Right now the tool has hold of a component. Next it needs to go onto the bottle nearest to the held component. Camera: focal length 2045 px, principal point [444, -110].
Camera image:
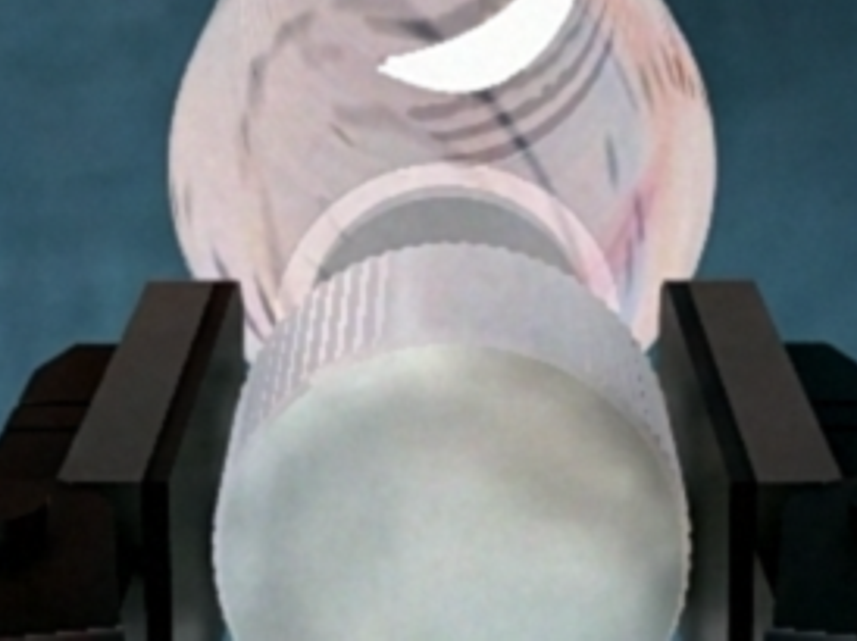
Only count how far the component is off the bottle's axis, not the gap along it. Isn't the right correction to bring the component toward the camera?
No
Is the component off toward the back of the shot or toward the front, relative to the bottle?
Toward the front
